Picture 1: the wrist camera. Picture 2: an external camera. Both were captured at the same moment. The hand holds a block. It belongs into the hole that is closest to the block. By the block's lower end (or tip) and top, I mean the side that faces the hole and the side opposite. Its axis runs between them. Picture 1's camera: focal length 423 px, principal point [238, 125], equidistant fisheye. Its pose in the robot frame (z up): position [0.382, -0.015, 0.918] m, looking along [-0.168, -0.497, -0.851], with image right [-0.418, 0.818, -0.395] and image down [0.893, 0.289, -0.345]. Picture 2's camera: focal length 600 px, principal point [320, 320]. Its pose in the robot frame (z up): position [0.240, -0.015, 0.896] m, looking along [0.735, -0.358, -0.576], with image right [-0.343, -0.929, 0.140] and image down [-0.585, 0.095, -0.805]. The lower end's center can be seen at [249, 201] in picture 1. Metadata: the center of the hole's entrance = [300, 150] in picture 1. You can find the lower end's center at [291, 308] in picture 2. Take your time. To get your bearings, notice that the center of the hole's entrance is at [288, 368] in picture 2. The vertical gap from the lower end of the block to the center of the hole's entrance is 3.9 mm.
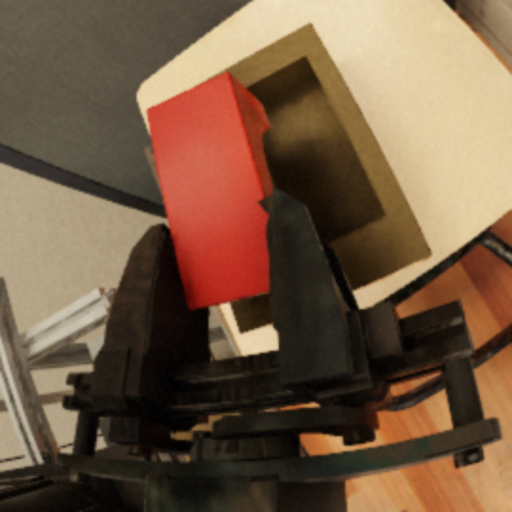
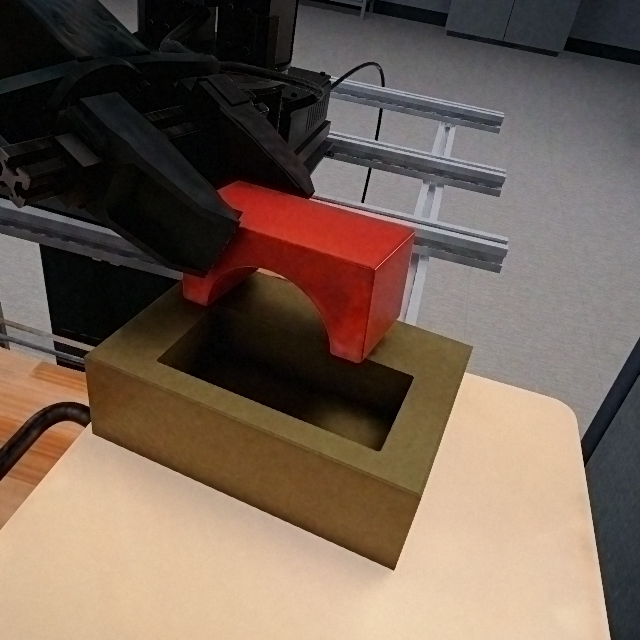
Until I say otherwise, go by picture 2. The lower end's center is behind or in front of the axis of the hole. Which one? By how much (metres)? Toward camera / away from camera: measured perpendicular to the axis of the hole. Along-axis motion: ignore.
behind, 0.0237 m
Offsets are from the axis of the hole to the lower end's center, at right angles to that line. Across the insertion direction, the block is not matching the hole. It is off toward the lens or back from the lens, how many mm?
Back from the lens, 23.7 mm.
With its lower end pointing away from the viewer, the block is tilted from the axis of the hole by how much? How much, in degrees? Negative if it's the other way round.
-2
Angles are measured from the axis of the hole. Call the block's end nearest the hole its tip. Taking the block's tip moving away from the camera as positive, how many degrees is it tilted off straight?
-2°
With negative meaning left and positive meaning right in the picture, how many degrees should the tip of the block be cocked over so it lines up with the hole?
-4°
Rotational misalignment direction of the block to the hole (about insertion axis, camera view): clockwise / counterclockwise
clockwise
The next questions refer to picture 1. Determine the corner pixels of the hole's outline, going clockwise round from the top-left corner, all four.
[229, 96], [305, 55], [386, 215], [291, 259]
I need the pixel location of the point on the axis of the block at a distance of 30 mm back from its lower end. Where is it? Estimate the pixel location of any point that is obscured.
[208, 188]
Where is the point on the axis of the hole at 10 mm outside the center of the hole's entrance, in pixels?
[291, 140]
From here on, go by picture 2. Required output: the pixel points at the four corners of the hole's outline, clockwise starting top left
[155, 360], [217, 303], [414, 376], [380, 452]
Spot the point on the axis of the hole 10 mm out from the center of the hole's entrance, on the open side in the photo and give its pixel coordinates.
[293, 340]
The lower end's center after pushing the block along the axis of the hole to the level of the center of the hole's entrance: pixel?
[289, 318]
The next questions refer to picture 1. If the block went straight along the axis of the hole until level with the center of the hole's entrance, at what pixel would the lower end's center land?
[253, 203]
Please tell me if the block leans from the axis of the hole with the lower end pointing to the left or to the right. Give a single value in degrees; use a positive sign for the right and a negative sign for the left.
-1
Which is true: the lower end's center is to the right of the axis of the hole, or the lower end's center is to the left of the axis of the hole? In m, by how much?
left, 0.0170 m
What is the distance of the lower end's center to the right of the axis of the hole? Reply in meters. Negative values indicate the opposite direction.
-0.0170
